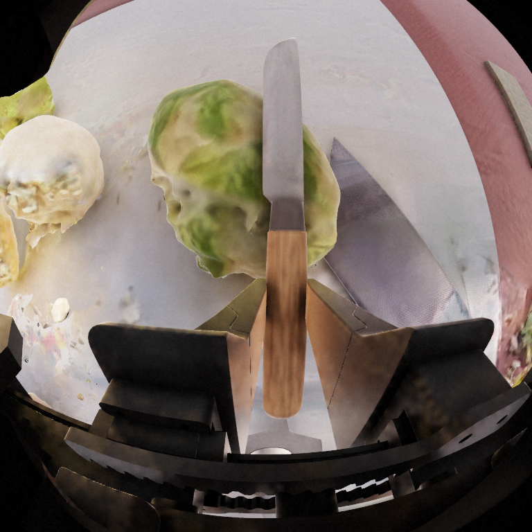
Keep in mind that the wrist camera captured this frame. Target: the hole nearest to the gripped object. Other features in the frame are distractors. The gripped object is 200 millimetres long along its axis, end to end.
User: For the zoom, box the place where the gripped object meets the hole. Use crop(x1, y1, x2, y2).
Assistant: crop(200, 290, 420, 510)
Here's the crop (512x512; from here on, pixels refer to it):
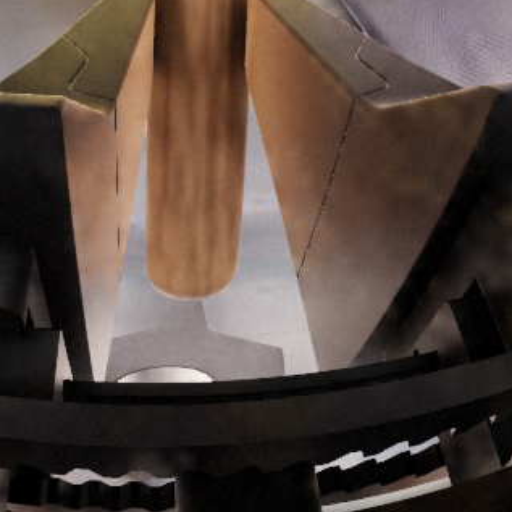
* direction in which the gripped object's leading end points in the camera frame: [0.00, 0.99, 0.15]

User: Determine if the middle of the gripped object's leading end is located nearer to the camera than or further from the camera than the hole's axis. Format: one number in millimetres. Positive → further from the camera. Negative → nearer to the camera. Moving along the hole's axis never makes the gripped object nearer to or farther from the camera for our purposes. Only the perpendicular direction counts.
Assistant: 10.1

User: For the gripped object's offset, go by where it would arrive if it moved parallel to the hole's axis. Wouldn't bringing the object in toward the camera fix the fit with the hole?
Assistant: Yes
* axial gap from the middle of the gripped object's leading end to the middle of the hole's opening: 23.7 mm
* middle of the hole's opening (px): (162, 388)
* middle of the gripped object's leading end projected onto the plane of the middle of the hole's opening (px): (197, 362)
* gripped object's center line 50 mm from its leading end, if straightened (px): (172, 82)
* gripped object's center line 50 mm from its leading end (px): (197, 97)
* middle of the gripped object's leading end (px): (190, 284)

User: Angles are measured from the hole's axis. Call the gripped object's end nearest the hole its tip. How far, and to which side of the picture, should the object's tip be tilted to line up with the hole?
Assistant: 4.7° to the right

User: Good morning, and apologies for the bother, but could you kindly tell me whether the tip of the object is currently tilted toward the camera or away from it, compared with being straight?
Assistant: Away
